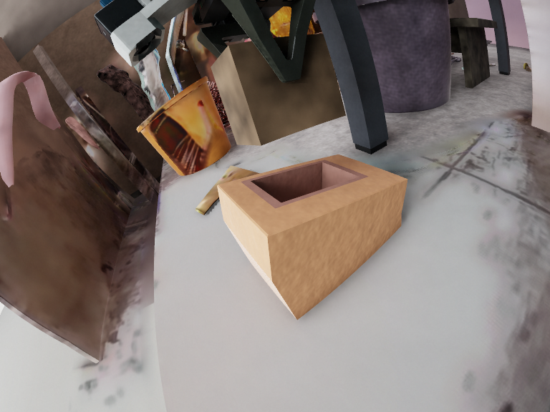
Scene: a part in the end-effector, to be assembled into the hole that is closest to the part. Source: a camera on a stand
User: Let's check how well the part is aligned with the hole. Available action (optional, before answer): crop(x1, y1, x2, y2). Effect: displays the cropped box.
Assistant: crop(160, 40, 380, 260)
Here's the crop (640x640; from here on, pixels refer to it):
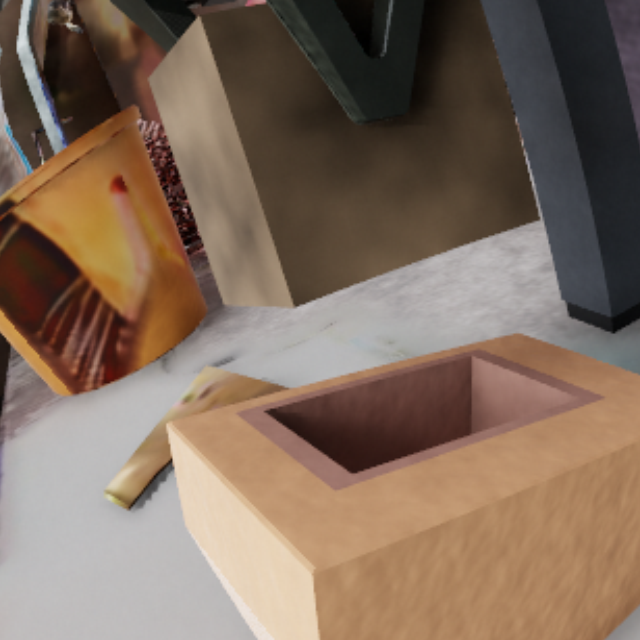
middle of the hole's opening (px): (424, 403)
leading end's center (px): (380, 259)
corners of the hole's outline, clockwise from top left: (263, 411), (472, 355), (580, 398), (352, 474)
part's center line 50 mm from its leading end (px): (329, 90)
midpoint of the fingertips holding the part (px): (328, 140)
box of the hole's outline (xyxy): [263, 355, 580, 474]
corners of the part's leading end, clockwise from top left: (224, 305), (437, 228), (540, 220), (294, 308)
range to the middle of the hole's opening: 20.3 cm
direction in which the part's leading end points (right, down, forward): [0.28, 0.87, 0.41]
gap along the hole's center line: 42 mm
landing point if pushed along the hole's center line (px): (386, 396)
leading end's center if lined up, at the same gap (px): (420, 261)

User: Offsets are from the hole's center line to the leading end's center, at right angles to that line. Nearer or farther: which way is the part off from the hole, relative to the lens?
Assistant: Farther

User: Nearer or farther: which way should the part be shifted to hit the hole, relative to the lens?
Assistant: Nearer

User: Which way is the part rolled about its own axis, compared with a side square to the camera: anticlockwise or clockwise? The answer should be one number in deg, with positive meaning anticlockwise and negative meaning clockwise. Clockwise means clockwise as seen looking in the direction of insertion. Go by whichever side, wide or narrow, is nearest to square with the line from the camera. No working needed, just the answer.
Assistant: +31

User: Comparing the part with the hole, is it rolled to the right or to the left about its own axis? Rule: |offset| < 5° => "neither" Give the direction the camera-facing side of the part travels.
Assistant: neither

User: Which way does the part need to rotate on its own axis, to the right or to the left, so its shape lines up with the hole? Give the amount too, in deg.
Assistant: right, 1°

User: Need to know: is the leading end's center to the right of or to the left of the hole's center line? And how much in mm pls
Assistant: left, 11 mm

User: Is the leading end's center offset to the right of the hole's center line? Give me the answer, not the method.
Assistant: no

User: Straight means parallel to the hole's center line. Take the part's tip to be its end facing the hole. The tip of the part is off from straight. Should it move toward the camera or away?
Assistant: away

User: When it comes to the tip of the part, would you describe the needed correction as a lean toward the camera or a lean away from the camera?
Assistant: Away

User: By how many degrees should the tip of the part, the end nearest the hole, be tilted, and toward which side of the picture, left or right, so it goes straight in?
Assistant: 13° to the left

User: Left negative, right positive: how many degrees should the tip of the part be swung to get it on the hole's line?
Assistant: -13°
